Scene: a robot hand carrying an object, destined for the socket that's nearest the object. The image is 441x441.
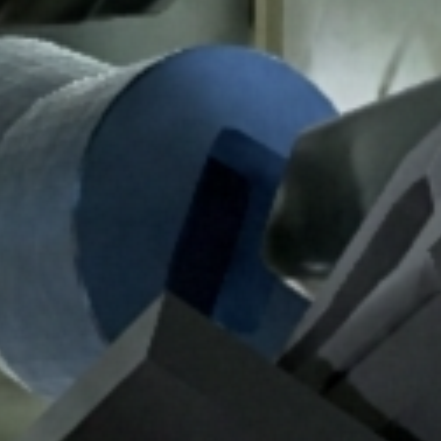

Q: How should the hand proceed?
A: Tilt the object's tail end 7.2° down in the image and 6.9° toward the camera, pivoting on its leading end. Roll it 6.2° counterclockwise, as seen from its tail end. Then guide it straight in.
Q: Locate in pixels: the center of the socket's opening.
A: (238, 229)
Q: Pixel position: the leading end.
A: (305, 217)
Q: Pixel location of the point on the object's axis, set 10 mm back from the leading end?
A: (356, 199)
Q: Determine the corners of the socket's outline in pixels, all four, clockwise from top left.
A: (220, 118), (310, 172), (255, 342), (159, 291)
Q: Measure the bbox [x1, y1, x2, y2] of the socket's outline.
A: [159, 118, 310, 342]
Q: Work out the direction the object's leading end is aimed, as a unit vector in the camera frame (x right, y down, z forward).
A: [-0.67, 0.35, 0.65]
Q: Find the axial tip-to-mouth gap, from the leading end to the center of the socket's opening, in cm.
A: 1.59
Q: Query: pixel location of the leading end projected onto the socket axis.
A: (304, 219)
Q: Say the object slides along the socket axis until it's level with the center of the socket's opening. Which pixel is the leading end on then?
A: (238, 227)
